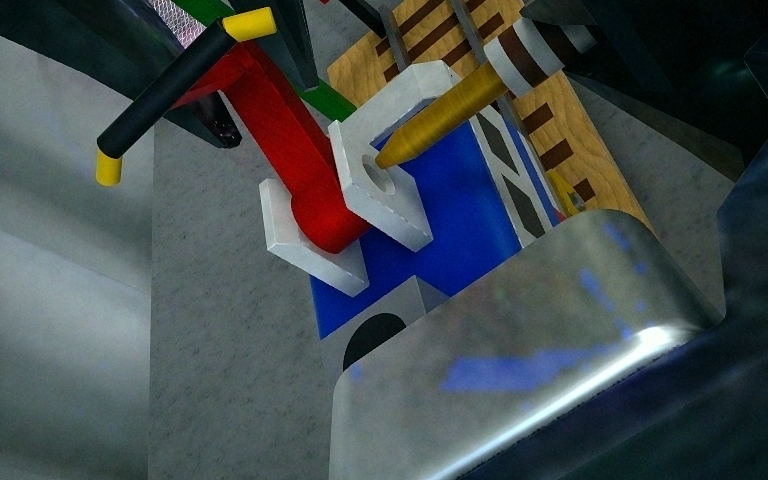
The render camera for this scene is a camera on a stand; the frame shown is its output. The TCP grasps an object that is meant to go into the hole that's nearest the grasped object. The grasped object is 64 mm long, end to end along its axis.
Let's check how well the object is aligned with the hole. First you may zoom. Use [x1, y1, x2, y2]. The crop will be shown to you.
[340, 60, 490, 210]
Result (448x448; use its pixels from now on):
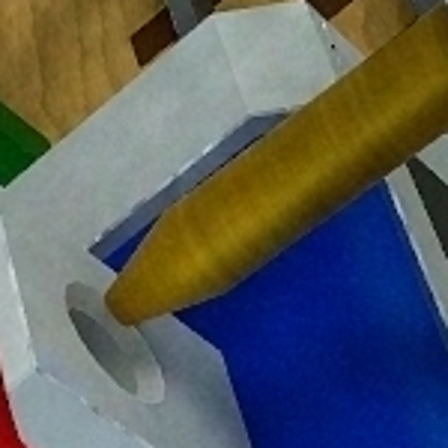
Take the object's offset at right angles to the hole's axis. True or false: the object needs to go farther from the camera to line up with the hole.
False
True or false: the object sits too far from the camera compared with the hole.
True
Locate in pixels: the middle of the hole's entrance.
[112, 343]
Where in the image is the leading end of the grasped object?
[116, 310]
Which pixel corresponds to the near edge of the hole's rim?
[95, 357]
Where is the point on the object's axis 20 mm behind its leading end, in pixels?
[316, 162]
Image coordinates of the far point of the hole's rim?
[129, 330]
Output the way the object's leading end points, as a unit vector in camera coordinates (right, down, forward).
[-0.76, 0.53, 0.37]
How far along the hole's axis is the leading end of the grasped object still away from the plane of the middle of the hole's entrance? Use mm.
0.4 mm
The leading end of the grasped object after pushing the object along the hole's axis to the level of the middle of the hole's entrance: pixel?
[113, 313]
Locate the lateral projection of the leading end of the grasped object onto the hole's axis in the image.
[116, 340]
